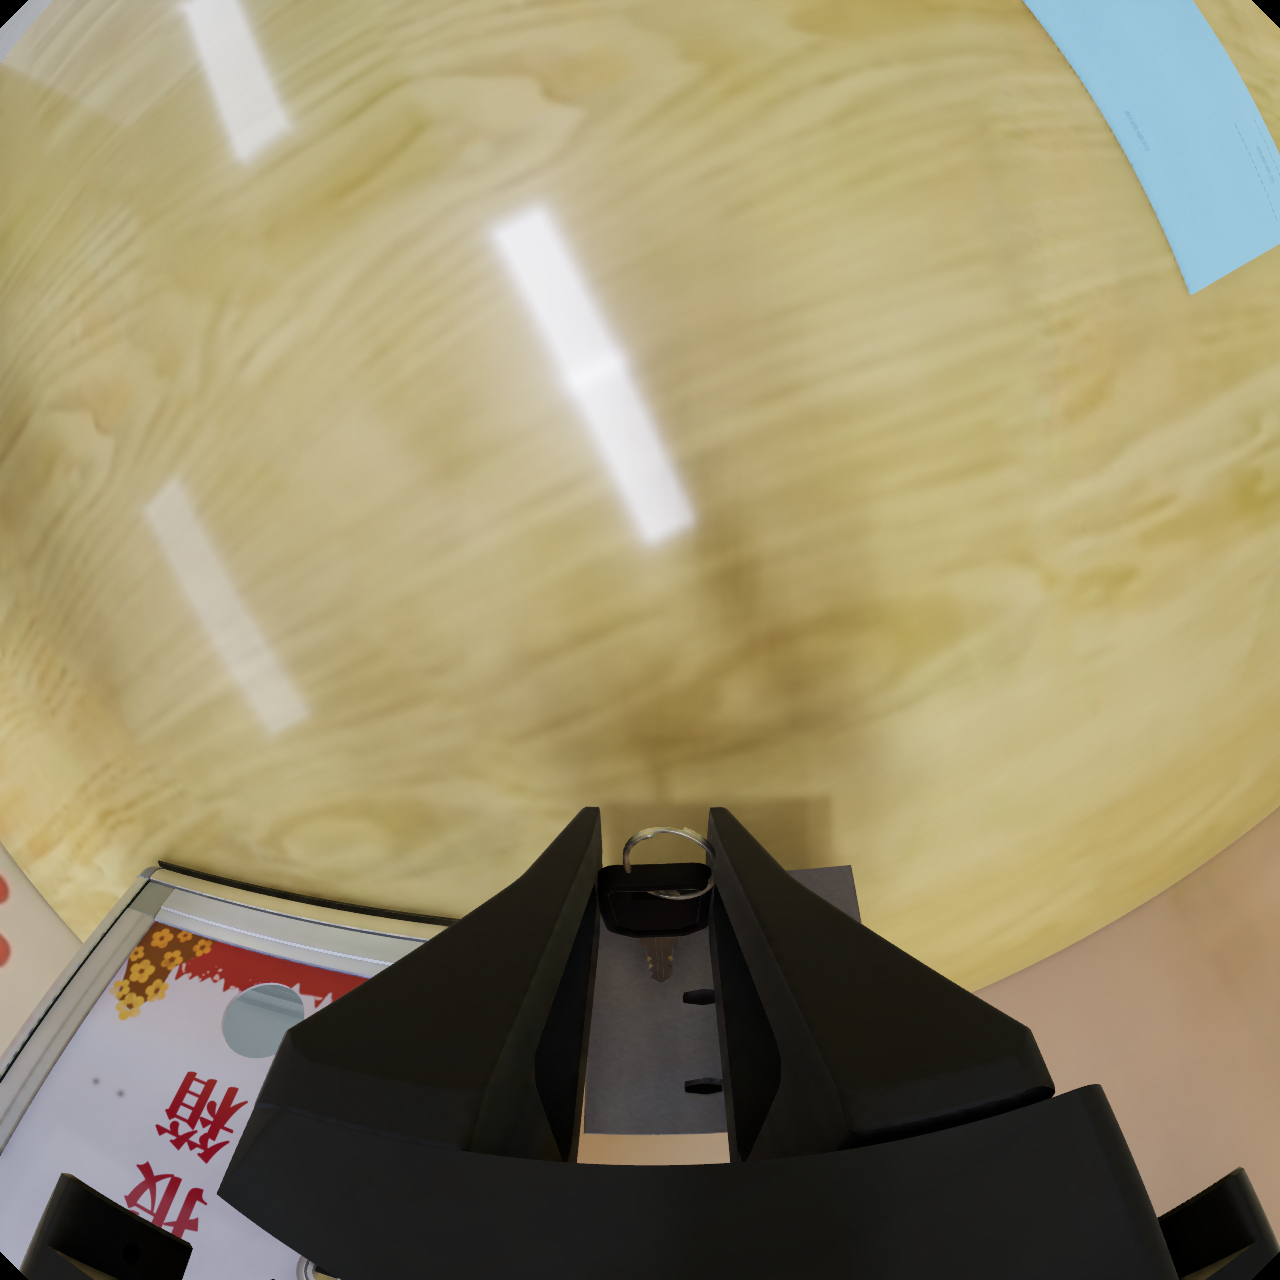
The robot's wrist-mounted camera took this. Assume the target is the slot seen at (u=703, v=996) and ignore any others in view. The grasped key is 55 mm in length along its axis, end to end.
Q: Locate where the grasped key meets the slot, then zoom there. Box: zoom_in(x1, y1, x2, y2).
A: zoom_in(580, 860, 790, 1070)
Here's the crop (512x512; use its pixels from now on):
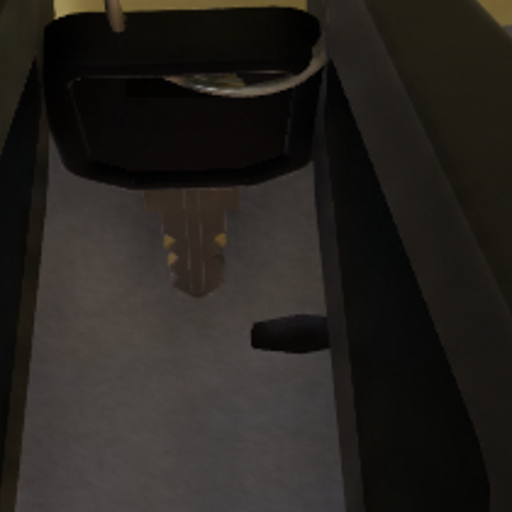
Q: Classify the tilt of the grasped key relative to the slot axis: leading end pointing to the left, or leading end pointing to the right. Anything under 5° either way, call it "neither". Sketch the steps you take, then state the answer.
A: Leading end at (198, 292)
30 mm back along its center line: (187, 132)
If it were straight, that would be at (191, 202)
The difference has a component of 3.4 px to the left
At about 12.94 px/mm, that's 3.4 / 12.94 = 0.3 mm
Its rear end leans asin(0.3 / 30) = 1° that way, so its leading end points to the right
=> neither
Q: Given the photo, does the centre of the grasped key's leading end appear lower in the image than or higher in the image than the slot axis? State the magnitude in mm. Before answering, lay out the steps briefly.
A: Leading end at (198, 292), slot at (301, 333)
Gap along the axis ≈ 7.1 mm
Pushed straight in, it lands at (199, 309)
Its miss has a component of 28.5 px toward the top of the picture
Scale that way ≈ 9.46 px/mm
Offset = 28.5 / 9.46 = 3.0 mm
=> higher, 3.0 mm
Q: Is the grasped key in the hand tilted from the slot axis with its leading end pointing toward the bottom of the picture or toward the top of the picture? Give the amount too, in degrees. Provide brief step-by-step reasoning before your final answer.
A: Leading end at (198, 292)
30 mm back along its center line: (187, 132)
If it were straight, that would be at (191, 202)
The difference has a component of 72.6 px toward the top of the picture
At about 11.81 px/mm, that's 72.6 / 11.81 = 6.1 mm
Its rear end leans asin(6.1 / 30) = 12° that way, so its leading end points toward the bottom of the picture
=> down, 12°
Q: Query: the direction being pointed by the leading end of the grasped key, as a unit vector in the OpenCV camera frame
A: [0.06, 0.84, 0.54]
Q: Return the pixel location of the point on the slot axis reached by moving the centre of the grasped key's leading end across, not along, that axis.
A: (305, 318)
